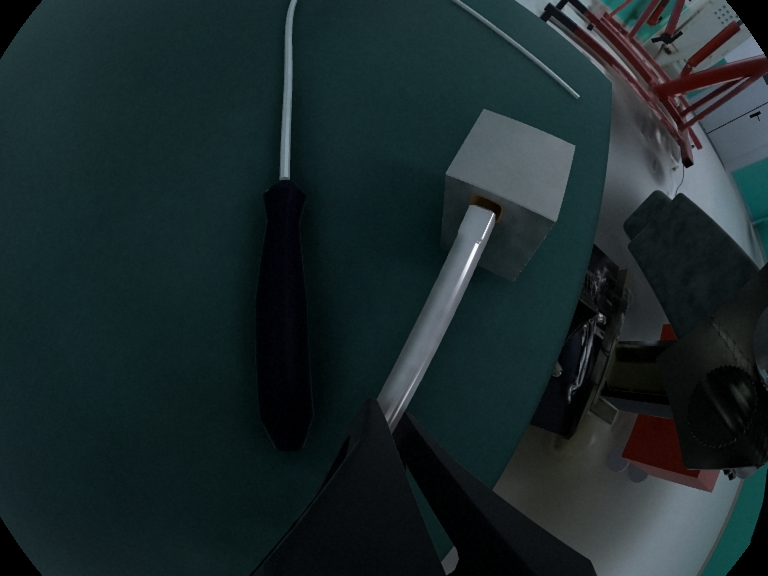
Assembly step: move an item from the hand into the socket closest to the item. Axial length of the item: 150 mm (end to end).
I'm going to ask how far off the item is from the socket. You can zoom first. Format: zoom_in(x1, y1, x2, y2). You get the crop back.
zoom_in(440, 200, 560, 320)
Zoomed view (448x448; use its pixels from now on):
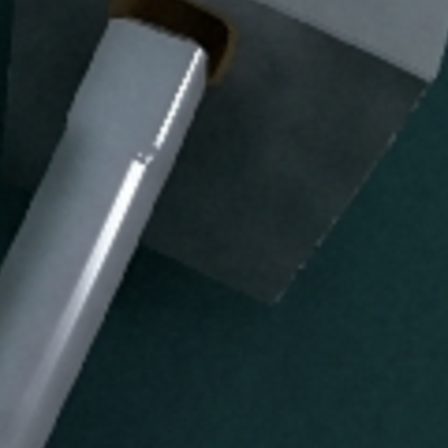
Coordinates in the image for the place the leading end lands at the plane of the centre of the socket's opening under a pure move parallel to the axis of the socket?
(167, 34)
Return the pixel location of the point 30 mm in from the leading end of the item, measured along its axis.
(31, 337)
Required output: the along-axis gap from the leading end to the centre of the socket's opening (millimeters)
1.4 mm
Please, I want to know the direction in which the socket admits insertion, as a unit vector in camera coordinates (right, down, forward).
[0.49, -0.84, 0.23]
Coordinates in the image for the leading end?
(162, 45)
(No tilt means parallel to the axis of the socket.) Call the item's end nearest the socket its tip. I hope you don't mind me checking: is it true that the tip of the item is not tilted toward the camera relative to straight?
No
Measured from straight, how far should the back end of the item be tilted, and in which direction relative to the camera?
11°, toward the camera
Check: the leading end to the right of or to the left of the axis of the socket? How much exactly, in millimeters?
Left, 0.2 mm
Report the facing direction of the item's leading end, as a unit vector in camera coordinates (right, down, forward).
[0.44, -0.89, 0.05]
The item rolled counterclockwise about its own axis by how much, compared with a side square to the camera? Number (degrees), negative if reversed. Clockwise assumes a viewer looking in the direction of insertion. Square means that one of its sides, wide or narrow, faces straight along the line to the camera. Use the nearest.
11
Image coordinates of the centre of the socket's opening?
(170, 32)
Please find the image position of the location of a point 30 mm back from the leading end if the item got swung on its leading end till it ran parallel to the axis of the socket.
(29, 318)
